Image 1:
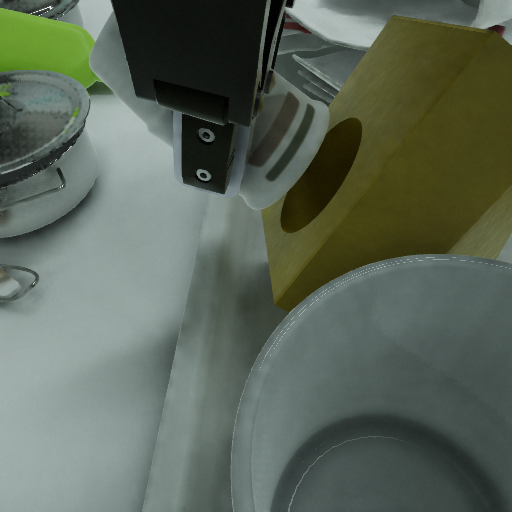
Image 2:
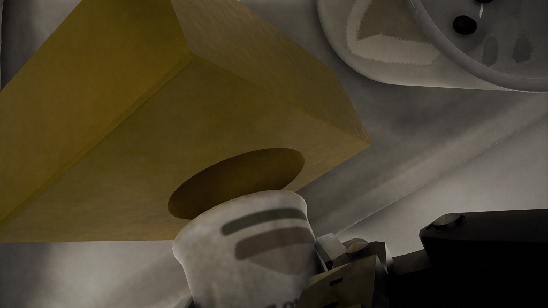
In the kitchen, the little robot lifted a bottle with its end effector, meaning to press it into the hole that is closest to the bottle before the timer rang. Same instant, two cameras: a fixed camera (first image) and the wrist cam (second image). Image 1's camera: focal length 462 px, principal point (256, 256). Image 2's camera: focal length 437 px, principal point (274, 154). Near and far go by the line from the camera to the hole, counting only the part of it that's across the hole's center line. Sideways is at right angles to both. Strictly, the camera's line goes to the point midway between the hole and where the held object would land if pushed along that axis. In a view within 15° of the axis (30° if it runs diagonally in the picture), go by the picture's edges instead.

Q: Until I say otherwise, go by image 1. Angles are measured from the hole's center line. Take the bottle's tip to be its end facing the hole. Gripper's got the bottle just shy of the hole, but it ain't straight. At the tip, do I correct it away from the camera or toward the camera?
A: Toward
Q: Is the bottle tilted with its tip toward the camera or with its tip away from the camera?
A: It's tilted 3.4° with its tip away from the camera.
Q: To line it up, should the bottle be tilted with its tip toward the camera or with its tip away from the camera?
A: Tilt it 3.4° with its tip toward the camera.
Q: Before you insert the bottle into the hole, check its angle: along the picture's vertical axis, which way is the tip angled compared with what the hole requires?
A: Down
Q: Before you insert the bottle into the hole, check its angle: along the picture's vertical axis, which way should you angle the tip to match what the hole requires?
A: Up
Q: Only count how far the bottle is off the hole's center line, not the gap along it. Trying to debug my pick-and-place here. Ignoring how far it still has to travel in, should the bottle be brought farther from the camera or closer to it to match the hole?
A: Closer
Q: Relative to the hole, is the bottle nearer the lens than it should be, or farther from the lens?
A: Farther
